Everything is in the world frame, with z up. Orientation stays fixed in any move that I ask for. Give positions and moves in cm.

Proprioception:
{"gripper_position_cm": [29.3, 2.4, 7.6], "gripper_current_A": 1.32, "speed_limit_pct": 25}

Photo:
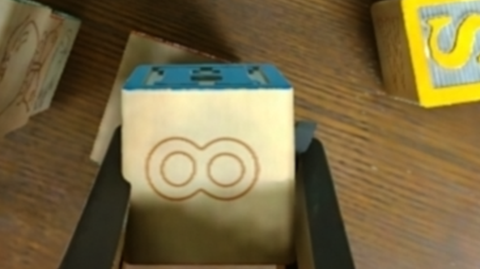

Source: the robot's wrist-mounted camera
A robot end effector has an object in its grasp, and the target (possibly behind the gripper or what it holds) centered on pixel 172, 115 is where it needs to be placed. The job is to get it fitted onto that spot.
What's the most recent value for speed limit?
25%
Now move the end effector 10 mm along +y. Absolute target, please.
[29.3, 3.4, 7.6]
